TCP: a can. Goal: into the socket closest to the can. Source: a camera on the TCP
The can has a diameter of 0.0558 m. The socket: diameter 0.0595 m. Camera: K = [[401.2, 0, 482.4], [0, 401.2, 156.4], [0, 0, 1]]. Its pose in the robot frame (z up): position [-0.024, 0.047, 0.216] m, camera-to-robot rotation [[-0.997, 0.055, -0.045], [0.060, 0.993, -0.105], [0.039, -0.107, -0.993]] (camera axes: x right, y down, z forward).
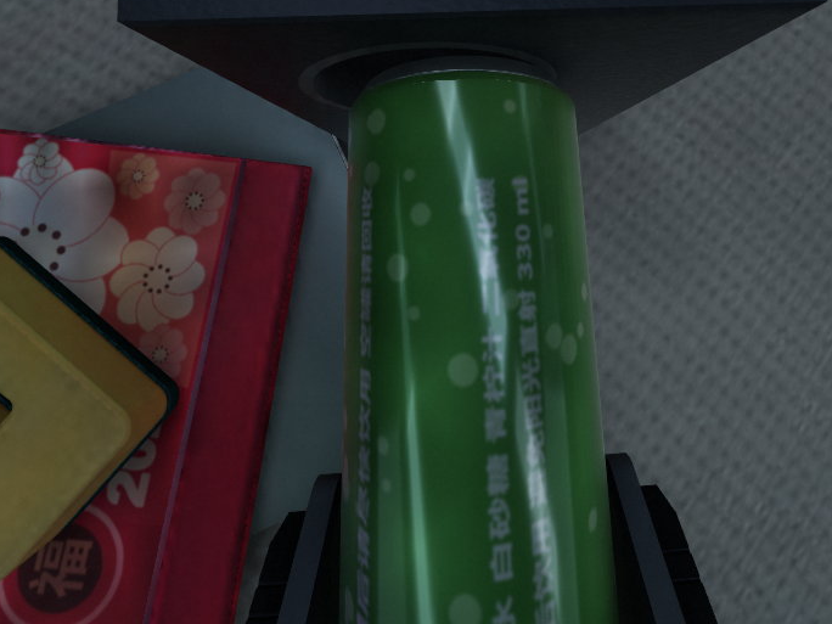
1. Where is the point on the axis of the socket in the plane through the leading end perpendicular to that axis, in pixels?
(433, 98)

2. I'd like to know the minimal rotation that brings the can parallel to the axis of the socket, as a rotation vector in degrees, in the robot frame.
[-4, 0, 1]

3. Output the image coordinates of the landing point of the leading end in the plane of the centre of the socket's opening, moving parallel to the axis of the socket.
(462, 85)

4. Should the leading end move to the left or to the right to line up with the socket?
left

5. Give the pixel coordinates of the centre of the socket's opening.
(432, 90)

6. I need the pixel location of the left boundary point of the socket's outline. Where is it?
(318, 94)

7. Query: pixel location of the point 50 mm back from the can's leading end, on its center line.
(469, 294)

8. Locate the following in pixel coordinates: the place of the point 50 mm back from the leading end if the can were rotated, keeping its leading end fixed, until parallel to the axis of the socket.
(473, 291)

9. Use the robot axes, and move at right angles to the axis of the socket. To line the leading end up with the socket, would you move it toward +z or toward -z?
-z

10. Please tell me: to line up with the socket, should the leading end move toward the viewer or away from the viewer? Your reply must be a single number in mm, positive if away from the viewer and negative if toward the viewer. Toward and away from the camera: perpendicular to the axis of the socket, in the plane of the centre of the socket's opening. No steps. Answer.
3.6

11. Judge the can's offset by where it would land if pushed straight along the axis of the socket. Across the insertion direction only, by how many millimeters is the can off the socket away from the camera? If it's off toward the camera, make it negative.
-3.6 mm

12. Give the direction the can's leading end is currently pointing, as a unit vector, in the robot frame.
[-0.02, -1.00, -0.08]

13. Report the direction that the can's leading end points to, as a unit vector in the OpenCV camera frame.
[-0.04, -0.98, 0.18]

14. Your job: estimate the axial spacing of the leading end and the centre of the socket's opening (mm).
2.3 mm

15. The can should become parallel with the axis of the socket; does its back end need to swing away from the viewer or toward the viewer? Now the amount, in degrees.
away, 4°

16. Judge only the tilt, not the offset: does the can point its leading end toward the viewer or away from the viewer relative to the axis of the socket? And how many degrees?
away, 4°

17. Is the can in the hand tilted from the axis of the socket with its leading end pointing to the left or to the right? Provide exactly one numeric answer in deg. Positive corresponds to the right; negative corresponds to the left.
1

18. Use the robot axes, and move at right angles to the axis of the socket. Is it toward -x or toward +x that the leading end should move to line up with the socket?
+x

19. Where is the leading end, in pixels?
(462, 93)
